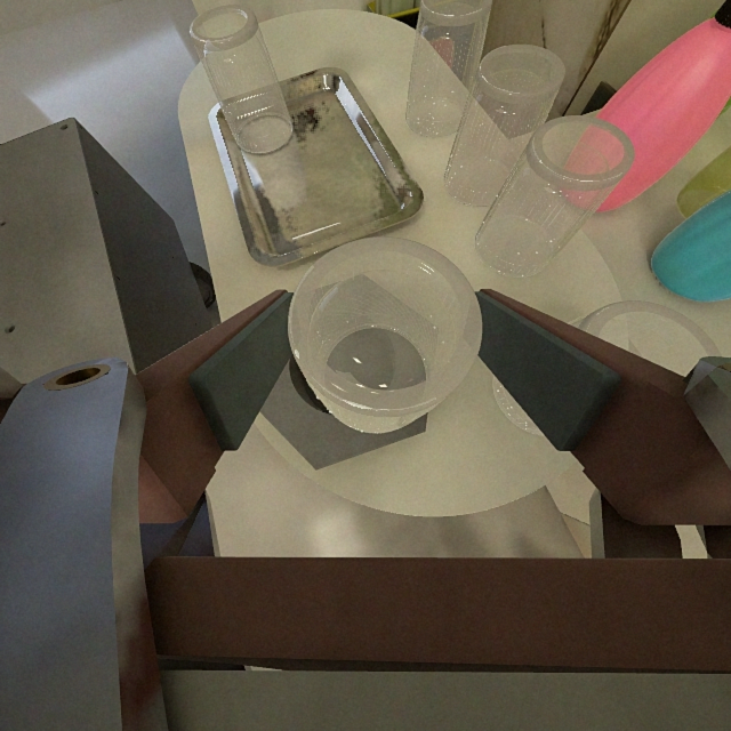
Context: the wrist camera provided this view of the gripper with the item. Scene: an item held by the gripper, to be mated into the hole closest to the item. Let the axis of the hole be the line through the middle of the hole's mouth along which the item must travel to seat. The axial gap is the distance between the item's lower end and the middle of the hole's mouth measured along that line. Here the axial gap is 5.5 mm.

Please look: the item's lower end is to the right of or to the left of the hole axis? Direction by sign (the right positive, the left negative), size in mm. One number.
19.8
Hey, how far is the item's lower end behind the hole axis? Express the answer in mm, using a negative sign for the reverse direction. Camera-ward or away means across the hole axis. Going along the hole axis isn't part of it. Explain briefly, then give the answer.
Bottom at x=374, y=375, hole at x=342, y=360
Gap along the axis ≈ 5.5 mm
Pushed straight in, it lands at x=375, y=376
Its miss has a component of 26.1 px toward the viewer
Scale that way ≈ 1.26 px/mm
Offset = 26.1 / 1.26 = 20.7 mm
Answer: -20.7
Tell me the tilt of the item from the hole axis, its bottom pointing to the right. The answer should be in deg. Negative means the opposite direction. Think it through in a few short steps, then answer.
Bottom at x=374, y=375
50 mm back along its center line: x=378, y=353
If it were straight, that would be at x=372, y=352
The difference has a component of 4.9 px to the right
At about 1.91 px/mm, that's 4.9 / 1.91 = 2.6 mm
Its rear end leans asin(2.6 / 50) = 3° that way, so its bottom points to the left
Answer: -3
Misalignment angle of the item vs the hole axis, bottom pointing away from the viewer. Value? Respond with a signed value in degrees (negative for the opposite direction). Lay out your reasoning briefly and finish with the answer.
If it were straight, the item would be seen about 14° from end-on
It's seen about 13° from end-on
Its rear end leans 14 - 13 = 1° toward the viewer, so its bottom points away from the viewer
Answer: 1
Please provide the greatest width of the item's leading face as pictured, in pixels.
112 px
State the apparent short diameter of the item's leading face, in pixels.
109 px
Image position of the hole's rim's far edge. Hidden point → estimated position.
x=327, y=315
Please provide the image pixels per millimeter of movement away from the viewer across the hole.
1.2
